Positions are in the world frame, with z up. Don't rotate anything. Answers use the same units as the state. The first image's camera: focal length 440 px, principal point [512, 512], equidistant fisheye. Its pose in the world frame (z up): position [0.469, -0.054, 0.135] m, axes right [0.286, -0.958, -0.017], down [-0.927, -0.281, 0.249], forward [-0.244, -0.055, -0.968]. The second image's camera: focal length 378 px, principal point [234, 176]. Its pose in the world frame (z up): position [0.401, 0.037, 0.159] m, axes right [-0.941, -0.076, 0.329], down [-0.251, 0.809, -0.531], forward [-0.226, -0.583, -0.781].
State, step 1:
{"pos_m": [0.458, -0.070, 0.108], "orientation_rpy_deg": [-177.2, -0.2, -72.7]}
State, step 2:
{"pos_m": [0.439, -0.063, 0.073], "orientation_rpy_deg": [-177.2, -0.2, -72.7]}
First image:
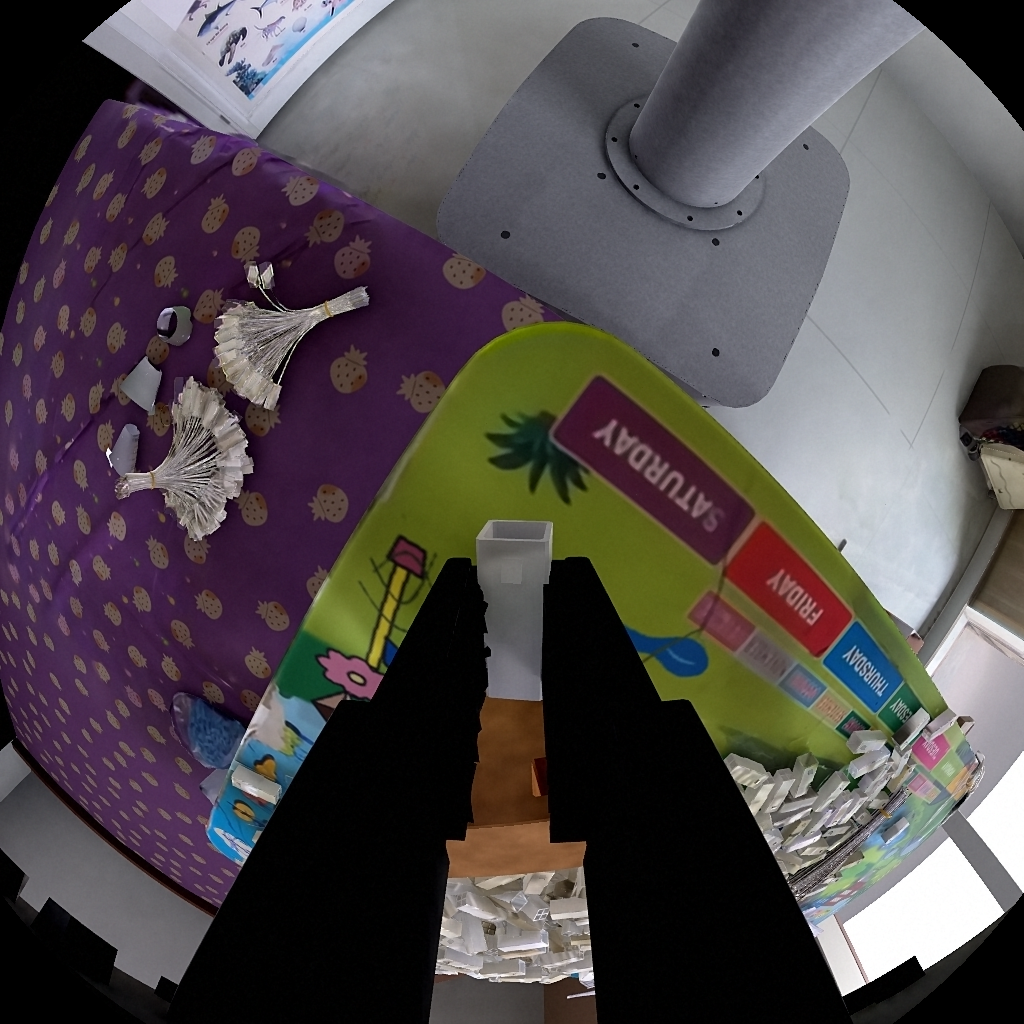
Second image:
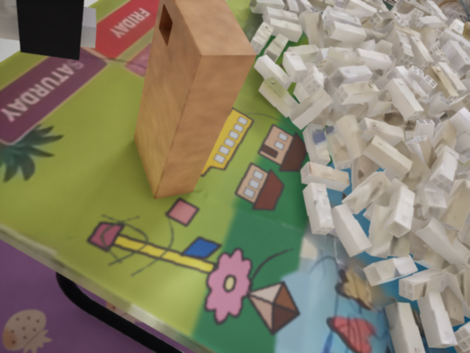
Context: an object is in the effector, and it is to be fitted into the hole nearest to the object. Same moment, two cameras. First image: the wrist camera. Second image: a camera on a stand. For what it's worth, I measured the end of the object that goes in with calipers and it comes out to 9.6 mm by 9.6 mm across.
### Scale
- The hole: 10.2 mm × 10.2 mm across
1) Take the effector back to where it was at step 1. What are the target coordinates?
[0.458, -0.070, 0.108]
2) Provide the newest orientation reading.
[-177.2, -0.2, -72.7]
